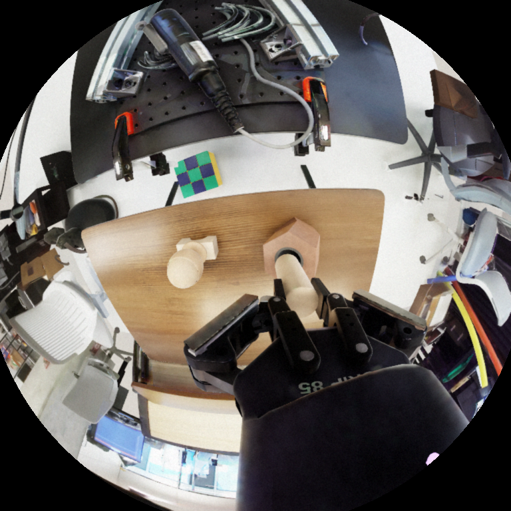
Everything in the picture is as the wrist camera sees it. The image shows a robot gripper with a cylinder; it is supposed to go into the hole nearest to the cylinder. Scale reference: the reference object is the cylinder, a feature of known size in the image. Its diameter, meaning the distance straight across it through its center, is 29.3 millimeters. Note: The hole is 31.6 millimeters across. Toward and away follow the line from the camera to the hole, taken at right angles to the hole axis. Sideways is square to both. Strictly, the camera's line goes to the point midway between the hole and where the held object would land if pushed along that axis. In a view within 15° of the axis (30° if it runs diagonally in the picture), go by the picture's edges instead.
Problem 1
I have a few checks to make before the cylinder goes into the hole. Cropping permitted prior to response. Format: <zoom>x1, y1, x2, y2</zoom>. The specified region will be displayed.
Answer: <zoom>230, 220, 330, 320</zoom>
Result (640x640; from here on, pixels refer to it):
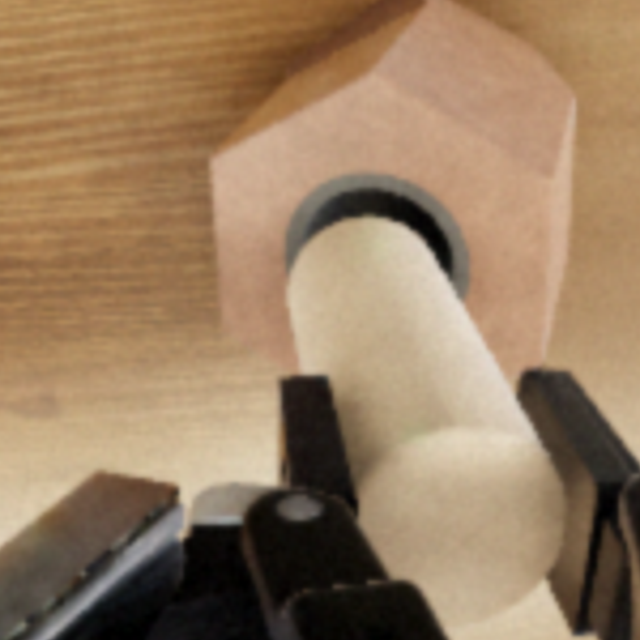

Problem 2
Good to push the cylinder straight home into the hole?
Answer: No. Tilt the cylinder's rear end 16 degrees to the left and 16 degrees further from the camera, pivoting on its leading end. Then guide it straight in.
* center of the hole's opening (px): (375, 262)
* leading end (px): (363, 289)
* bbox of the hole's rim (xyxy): [299, 188, 453, 333]
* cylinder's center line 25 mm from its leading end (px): (382, 338)
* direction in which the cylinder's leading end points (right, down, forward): [0.03, -0.29, 0.96]
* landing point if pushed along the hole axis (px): (376, 265)
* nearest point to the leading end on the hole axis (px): (362, 286)
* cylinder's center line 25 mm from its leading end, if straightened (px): (328, 352)
